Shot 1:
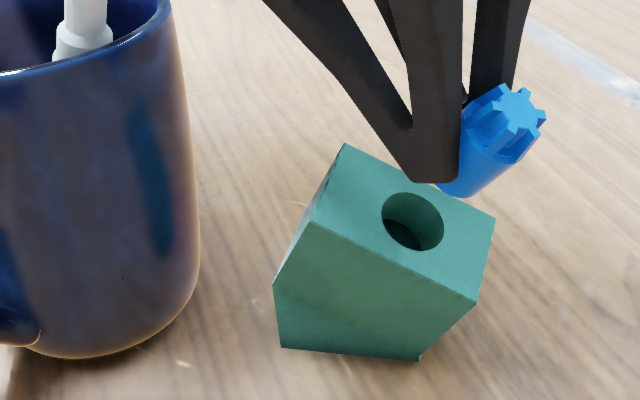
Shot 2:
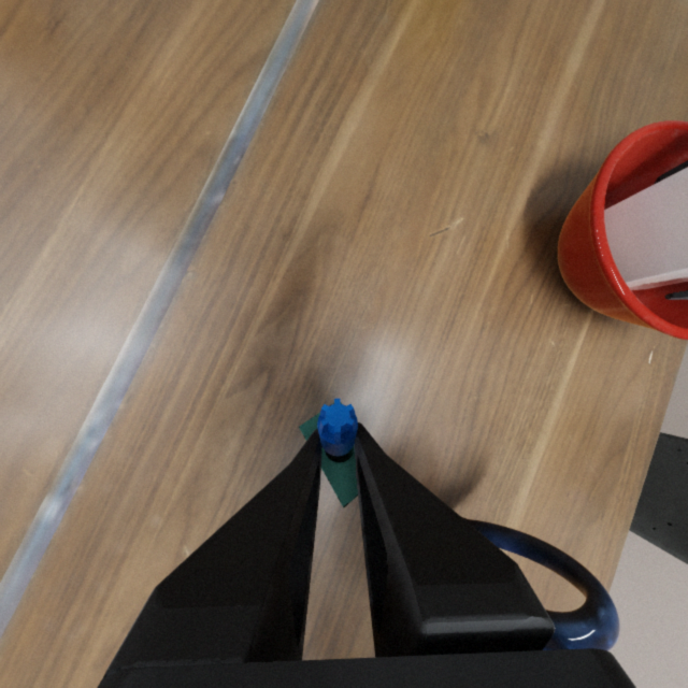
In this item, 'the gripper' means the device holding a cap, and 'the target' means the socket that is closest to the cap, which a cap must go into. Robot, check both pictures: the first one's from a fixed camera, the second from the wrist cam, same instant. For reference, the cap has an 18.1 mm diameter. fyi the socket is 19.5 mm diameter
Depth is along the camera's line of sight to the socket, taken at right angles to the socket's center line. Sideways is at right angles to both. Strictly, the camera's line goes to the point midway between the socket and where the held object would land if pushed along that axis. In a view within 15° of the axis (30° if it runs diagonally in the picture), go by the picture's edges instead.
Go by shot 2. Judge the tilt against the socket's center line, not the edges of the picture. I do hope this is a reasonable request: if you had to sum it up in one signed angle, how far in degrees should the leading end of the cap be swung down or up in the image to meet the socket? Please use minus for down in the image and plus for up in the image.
+8°
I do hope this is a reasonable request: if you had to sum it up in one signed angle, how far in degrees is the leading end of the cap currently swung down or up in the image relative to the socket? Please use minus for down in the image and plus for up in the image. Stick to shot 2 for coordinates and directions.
-8°
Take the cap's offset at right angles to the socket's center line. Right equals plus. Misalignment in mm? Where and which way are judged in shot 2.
-1 mm
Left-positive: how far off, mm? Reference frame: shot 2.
1 mm
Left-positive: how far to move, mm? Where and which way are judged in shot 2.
-1 mm
